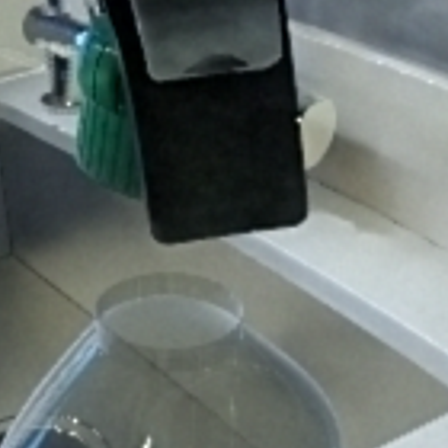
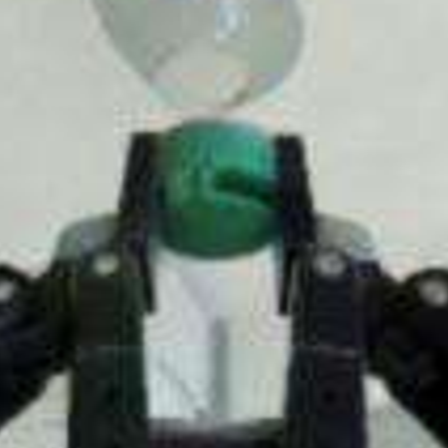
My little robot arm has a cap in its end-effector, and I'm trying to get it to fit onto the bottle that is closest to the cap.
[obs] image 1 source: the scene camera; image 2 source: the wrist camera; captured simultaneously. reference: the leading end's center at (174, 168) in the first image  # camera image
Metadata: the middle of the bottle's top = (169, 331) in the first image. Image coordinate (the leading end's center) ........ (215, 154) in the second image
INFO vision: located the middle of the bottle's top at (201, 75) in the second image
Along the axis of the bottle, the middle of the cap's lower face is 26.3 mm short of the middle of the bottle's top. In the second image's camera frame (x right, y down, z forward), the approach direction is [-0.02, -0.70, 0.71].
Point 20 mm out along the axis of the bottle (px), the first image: (165, 216)
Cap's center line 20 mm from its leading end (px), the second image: (214, 230)
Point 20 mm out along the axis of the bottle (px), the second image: (201, 129)
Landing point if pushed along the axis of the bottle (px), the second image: (213, 81)
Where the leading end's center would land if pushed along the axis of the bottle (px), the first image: (179, 320)

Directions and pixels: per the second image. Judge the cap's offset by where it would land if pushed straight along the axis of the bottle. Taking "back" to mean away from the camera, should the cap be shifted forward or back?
forward

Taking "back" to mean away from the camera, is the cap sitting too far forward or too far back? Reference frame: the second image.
too far back

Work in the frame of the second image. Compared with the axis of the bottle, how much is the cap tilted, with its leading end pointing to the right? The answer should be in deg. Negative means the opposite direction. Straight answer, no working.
1.2

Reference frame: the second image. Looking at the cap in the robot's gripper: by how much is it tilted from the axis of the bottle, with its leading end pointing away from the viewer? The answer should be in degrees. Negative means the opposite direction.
-10.6

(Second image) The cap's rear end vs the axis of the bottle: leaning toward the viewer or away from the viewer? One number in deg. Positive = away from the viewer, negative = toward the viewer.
10.6
